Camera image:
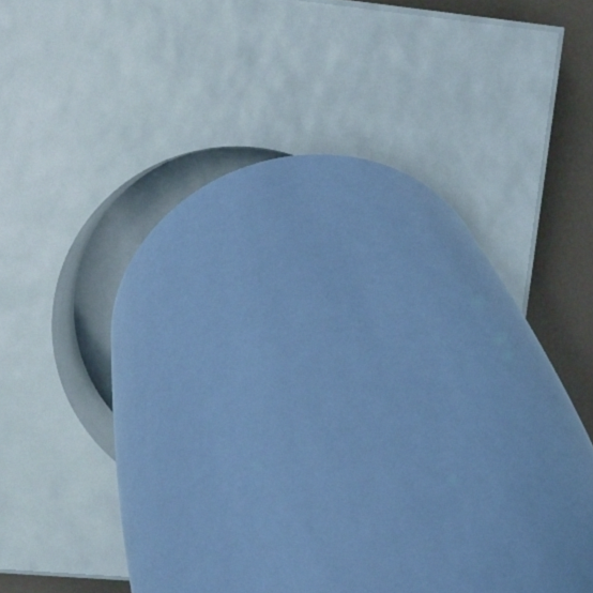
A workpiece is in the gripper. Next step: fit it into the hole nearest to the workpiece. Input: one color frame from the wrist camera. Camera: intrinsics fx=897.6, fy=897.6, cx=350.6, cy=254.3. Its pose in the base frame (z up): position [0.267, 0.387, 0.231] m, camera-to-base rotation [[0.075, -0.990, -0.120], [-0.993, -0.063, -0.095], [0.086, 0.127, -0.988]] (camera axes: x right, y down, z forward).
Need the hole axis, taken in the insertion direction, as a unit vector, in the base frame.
[0.00, 0.00, -1.00]
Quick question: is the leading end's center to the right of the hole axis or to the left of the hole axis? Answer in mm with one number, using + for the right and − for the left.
14.5
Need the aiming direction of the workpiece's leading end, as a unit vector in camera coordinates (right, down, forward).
[-0.21, -0.45, 0.87]
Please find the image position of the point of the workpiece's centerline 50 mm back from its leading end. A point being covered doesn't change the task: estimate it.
(359, 498)
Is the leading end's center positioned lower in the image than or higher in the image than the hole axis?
Higher
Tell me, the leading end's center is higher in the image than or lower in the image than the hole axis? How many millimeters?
Higher, 3.1 mm
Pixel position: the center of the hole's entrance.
(239, 330)
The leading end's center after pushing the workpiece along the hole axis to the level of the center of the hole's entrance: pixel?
(304, 315)
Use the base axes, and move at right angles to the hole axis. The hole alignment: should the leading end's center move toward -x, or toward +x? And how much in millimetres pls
-x, 4.2 mm
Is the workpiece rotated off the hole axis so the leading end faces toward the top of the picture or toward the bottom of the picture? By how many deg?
Up, 20 deg
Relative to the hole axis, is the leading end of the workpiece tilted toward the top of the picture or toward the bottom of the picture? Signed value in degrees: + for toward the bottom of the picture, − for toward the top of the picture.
-20
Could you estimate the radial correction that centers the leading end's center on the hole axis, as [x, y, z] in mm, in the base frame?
[-4.2, 14.2, 0.0]
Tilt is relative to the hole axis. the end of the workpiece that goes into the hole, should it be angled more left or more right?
right
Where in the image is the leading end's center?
(306, 330)
